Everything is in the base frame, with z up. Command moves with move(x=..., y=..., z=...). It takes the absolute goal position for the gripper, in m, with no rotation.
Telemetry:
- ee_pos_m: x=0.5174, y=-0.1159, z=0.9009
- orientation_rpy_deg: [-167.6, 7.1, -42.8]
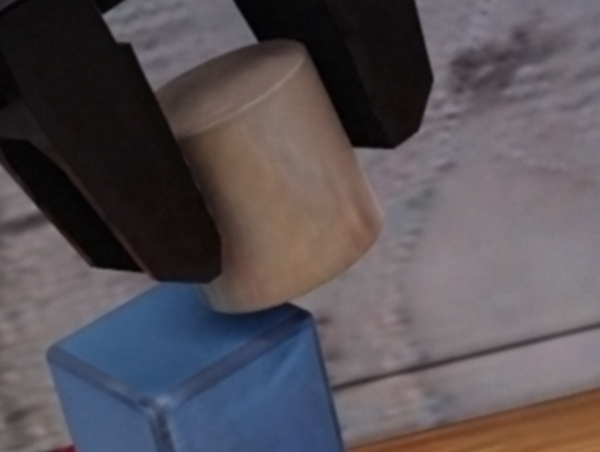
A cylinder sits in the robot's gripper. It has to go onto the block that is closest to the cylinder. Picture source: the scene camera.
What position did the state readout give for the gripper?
x=0.5174, y=-0.1159, z=0.9009
